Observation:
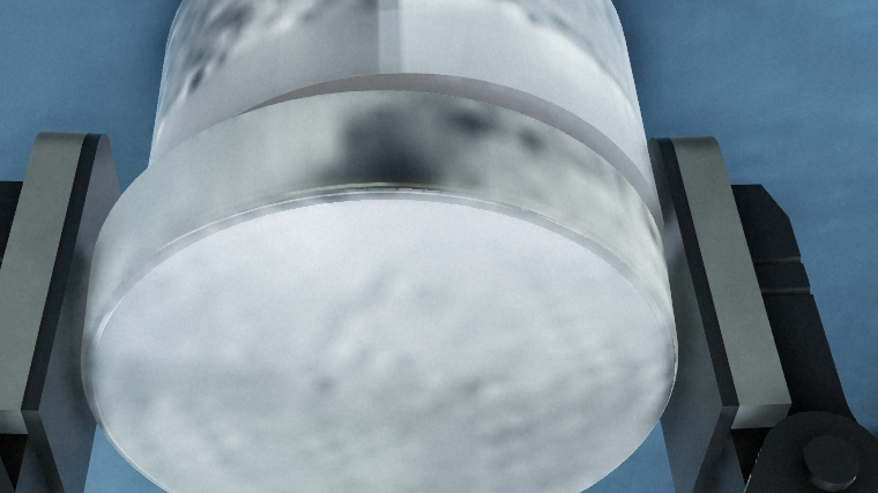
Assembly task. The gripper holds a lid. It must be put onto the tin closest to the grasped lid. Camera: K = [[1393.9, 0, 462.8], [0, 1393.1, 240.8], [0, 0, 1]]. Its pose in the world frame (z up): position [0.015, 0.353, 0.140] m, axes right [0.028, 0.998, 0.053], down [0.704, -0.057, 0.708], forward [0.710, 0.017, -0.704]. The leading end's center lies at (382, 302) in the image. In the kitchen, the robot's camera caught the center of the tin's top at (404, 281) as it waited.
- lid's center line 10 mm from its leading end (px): (383, 377)
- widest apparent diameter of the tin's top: 529 px
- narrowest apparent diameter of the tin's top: 363 px
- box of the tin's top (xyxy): [140, 73, 668, 439]
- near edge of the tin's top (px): (401, 70)
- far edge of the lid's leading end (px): (387, 460)
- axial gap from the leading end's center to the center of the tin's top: 3.6 mm
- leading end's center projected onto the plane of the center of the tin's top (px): (381, 278)

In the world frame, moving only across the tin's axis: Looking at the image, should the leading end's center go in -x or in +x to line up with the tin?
+x

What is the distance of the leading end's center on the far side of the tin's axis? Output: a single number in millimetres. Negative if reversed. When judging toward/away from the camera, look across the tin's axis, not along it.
-0.5

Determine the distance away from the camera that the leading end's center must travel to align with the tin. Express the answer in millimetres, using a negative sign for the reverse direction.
0.5

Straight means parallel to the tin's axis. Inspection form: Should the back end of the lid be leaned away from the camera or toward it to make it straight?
The back end should be leaned 2.6° toward the camera.

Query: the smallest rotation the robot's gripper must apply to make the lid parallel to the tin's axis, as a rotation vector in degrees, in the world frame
[0, -3, 0]

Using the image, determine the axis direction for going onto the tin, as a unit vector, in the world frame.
[0.00, 0.00, -1.00]

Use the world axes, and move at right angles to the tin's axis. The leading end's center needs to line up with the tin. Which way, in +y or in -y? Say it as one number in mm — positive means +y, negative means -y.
2.4

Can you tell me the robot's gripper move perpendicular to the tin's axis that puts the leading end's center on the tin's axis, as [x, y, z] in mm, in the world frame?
[0.7, 2.4, 0.0]
